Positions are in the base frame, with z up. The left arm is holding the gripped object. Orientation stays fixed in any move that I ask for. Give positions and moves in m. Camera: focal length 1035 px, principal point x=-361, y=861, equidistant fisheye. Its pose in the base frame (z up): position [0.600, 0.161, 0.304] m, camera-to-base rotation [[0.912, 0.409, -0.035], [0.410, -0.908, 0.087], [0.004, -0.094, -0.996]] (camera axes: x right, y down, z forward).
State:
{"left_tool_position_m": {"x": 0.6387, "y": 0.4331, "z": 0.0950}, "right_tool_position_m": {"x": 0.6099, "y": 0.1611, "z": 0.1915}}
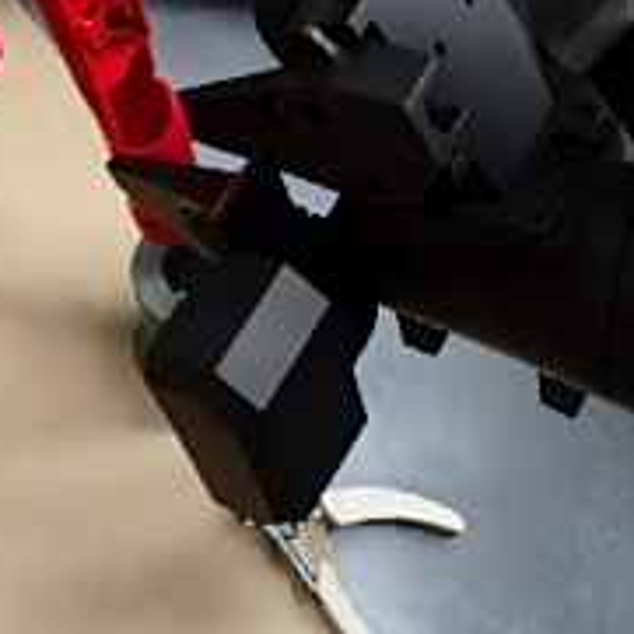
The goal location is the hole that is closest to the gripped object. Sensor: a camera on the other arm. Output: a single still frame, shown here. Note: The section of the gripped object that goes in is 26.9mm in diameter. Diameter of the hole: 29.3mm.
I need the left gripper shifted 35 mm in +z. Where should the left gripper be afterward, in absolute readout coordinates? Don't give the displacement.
{"x": 0.6387, "y": 0.4331, "z": 0.1300}
